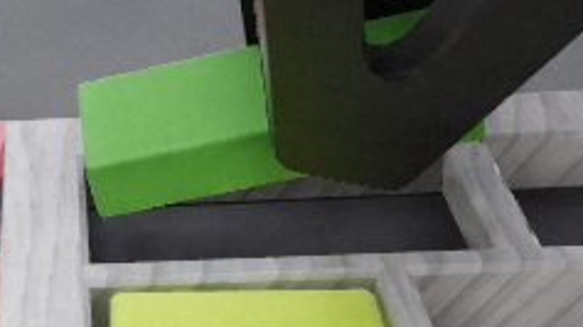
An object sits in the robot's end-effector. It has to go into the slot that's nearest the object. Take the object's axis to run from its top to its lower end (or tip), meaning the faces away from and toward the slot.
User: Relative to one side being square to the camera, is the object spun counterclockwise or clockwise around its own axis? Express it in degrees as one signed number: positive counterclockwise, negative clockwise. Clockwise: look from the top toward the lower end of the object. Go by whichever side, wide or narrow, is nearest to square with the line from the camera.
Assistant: +3
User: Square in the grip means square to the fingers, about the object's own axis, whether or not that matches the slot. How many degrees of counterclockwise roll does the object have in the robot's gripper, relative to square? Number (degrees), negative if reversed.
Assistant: +2
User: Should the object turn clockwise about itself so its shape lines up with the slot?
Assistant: yes
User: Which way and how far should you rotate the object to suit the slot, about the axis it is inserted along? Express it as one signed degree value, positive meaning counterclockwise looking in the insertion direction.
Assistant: -2°
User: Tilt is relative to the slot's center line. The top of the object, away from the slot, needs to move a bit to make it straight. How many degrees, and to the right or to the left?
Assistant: 10° to the right
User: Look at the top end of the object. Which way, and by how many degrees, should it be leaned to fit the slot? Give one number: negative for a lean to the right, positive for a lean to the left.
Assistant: -10°
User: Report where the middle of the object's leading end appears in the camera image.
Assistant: (273, 135)
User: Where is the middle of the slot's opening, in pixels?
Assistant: (272, 198)
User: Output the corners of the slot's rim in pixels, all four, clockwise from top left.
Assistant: (80, 156), (447, 139), (500, 246), (84, 261)
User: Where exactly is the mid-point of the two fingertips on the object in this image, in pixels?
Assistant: (319, 116)
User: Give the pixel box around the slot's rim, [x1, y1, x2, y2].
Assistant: [80, 139, 500, 261]
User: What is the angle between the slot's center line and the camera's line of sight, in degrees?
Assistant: 55°
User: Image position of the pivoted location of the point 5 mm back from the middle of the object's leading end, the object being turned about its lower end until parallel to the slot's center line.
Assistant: (273, 99)
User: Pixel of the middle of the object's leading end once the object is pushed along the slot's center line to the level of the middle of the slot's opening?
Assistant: (273, 196)
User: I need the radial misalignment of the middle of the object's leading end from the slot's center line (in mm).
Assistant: 0.3 mm
